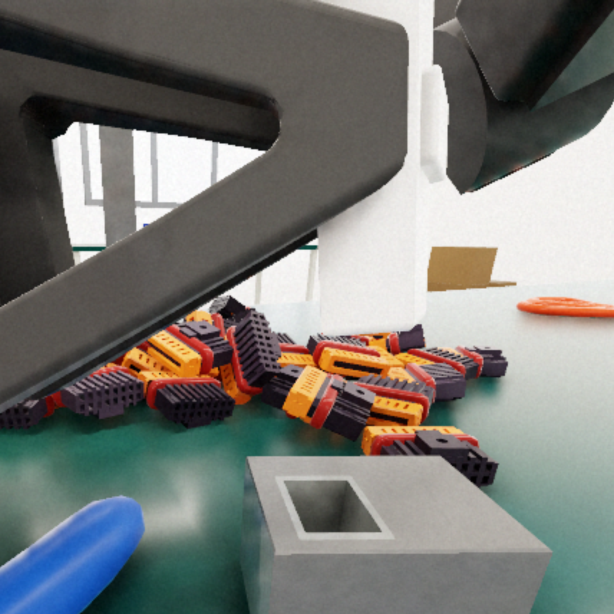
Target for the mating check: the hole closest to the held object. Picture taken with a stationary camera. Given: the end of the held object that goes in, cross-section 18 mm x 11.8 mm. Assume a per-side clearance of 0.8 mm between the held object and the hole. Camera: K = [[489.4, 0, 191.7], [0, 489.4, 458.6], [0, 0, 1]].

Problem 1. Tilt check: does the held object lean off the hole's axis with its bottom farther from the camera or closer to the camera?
Closer

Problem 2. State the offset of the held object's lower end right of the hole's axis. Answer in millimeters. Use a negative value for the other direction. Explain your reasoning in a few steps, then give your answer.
Bottom at [376, 327], hole at [328, 504]
Gap along the axis ≈ 34.1 mm
Pushed straight in, it lands at [344, 524]
Its miss has a component of 19.4 px right
Scale that way ≈ 5.71 px/mm
Offset = 19.4 / 5.71 = 3.4 mm
Answer: 3.4

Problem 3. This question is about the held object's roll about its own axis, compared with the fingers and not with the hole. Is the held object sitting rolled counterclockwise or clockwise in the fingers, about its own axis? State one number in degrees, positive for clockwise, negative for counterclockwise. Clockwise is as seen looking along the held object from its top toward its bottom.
16

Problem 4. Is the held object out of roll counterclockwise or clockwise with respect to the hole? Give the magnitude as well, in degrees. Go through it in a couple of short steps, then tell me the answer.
Across its bottom, its midline runs from [336, 330] to [420, 323]
Matched to the hole, that would run from [336, 332] to [416, 322]
So it's rolled about 30° clockwise
Answer: 30° clockwise

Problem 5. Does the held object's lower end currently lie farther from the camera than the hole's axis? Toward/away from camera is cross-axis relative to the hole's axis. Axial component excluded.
No

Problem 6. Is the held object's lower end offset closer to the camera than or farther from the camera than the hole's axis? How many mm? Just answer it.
6.4 mm closer

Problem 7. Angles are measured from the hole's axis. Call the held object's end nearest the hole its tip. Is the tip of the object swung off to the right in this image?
Yes.

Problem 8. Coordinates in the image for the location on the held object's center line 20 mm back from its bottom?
[375, 175]

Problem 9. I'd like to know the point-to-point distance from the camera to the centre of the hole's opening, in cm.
9.7 cm

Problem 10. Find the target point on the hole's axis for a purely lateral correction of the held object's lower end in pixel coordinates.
[354, 319]

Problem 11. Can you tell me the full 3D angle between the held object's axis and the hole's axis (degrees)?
10
